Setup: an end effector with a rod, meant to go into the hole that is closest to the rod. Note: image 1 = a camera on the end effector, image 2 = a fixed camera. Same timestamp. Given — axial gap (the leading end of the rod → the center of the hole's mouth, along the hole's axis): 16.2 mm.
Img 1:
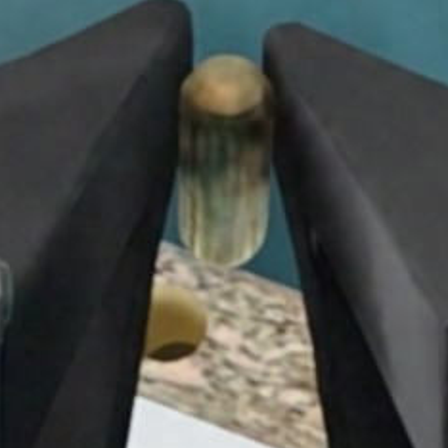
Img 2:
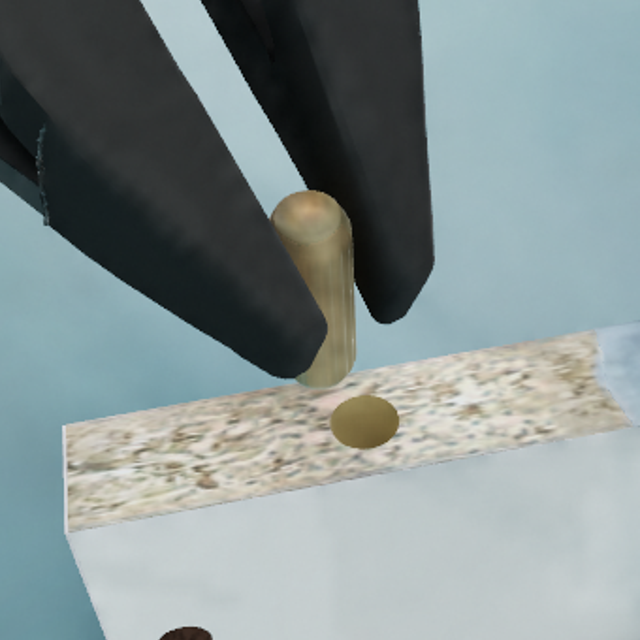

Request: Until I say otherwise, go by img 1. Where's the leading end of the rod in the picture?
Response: (222, 239)
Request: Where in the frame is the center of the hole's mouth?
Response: (166, 323)
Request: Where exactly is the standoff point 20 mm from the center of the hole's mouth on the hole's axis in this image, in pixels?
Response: (149, 249)
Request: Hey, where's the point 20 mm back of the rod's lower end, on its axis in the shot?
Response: (226, 115)
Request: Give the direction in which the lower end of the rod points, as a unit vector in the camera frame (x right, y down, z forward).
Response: [-0.01, 0.60, 0.80]
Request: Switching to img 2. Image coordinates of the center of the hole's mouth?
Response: (364, 422)
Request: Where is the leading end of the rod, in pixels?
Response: (320, 365)
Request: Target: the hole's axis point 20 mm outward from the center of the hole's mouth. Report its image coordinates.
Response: (357, 301)
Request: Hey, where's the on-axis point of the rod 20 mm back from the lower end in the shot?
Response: (310, 249)
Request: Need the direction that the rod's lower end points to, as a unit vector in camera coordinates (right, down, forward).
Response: [0.03, 0.59, 0.81]
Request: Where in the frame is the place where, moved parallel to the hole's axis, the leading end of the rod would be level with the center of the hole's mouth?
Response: (329, 460)
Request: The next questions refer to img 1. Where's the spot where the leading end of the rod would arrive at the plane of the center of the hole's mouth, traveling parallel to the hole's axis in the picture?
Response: (230, 300)
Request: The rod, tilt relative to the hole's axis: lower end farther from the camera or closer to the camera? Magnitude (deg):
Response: closer, 8°
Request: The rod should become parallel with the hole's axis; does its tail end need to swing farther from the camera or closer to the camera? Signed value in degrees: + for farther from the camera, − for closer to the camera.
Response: -8
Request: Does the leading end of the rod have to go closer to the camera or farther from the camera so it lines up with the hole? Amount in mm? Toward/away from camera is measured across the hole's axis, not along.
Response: closer, 1.1 mm
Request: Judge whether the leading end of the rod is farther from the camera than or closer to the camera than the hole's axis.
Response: farther
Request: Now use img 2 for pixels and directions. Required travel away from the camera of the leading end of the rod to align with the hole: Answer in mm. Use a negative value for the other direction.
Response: 5.0
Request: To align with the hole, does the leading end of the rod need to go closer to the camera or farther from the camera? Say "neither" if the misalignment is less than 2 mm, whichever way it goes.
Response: farther
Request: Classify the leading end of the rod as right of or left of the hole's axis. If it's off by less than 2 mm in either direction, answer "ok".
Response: left
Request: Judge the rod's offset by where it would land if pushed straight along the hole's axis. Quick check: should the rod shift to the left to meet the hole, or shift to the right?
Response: It should shift to the right.
